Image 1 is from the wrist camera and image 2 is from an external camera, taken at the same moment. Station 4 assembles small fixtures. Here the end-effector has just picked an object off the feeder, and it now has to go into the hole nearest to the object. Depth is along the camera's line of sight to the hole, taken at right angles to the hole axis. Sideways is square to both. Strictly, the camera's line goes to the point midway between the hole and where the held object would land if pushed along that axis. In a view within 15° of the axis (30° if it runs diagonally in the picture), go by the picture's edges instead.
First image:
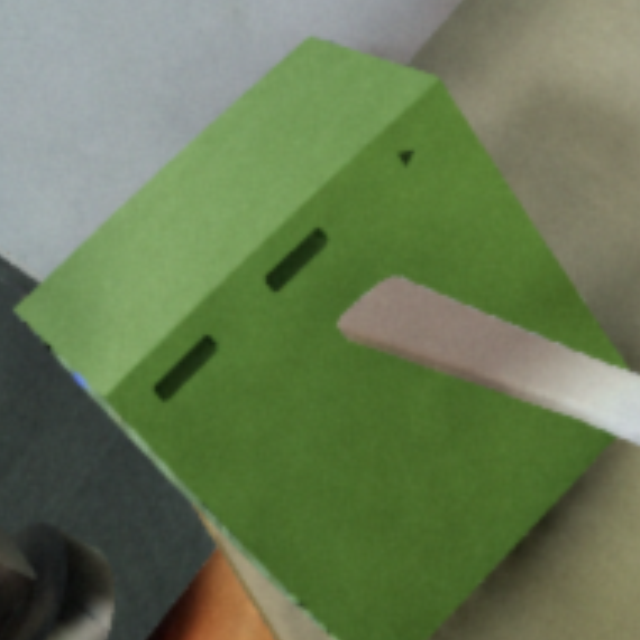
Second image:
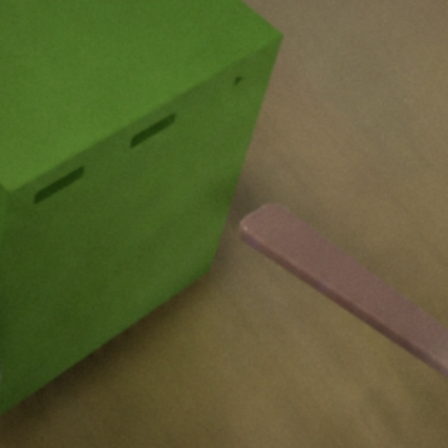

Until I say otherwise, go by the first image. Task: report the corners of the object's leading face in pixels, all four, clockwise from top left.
(331, 320), (388, 273), (398, 289), (342, 336)

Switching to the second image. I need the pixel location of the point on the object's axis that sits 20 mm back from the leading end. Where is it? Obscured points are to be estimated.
(334, 273)

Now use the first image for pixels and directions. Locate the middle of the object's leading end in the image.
(365, 304)

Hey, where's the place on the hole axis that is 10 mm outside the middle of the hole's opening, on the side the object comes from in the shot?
(325, 276)

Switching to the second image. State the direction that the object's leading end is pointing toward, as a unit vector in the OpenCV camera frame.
[-0.75, -0.53, 0.39]

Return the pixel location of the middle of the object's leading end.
(252, 215)

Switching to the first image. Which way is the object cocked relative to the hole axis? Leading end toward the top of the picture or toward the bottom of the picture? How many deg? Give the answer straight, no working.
4° down

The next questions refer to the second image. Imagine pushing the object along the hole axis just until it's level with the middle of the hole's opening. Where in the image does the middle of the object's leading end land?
(149, 123)

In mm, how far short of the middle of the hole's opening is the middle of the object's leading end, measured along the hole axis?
29 mm

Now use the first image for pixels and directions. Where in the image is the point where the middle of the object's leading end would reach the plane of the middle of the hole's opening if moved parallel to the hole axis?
(279, 254)

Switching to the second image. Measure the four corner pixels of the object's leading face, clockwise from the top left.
(235, 221), (272, 198), (269, 210), (232, 233)

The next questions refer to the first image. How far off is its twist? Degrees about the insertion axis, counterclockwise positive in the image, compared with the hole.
-5

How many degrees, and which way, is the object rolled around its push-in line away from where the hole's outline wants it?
5° clockwise.

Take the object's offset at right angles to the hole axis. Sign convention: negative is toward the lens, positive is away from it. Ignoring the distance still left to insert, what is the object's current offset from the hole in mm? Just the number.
-3

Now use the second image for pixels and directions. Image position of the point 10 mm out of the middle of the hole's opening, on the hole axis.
(188, 161)

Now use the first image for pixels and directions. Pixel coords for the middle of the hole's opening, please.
(296, 259)

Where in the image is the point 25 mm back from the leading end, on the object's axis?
(448, 336)

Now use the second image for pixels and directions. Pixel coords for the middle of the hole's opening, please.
(153, 130)

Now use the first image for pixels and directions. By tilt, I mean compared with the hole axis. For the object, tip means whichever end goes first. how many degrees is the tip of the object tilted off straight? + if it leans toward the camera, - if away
-6°

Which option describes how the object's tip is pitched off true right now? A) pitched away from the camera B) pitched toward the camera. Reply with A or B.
A

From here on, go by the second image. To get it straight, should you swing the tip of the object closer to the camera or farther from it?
closer

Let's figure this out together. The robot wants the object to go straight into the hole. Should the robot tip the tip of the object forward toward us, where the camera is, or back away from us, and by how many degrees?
Forward toward us, 4 degrees.
